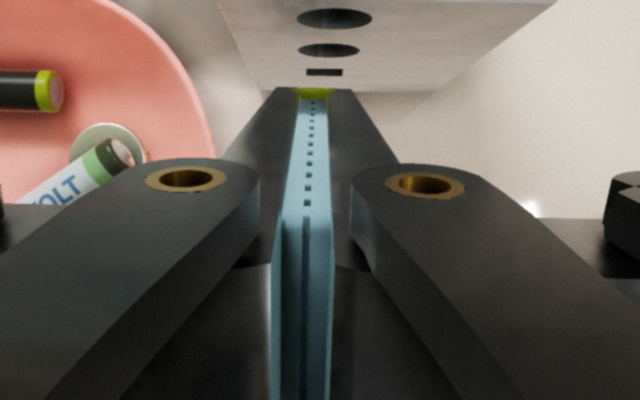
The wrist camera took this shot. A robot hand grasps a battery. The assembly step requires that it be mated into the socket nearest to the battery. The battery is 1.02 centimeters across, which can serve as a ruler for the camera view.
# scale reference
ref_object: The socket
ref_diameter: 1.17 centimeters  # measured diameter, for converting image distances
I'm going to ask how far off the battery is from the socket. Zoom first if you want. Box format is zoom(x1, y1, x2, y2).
zoom(220, 0, 410, 190)
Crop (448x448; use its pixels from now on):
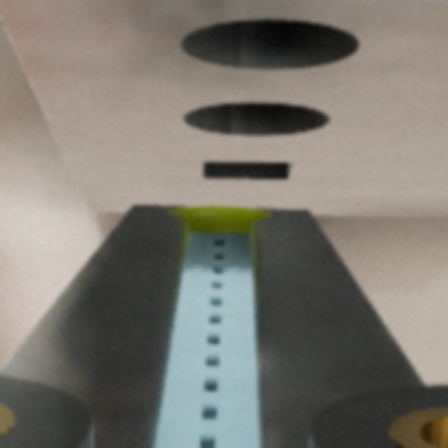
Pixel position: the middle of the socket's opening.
(256, 120)
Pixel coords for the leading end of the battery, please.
(218, 215)
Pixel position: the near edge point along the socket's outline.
(257, 102)
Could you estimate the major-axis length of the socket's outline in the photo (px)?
146 px
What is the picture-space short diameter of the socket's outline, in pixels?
33 px
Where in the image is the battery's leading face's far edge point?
(219, 226)
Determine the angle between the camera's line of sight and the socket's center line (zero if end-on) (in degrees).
77°
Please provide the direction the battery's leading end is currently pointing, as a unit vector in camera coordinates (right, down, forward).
[0.01, -1.00, 0.00]
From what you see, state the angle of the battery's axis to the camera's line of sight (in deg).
80°
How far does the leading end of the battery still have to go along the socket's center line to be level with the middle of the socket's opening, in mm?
8.3 mm
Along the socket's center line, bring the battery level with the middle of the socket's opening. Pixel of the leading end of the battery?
(219, 109)
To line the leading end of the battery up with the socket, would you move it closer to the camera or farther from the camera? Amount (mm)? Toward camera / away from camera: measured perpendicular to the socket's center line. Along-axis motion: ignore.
Farther, 3.6 mm
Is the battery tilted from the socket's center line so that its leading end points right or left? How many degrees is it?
0°
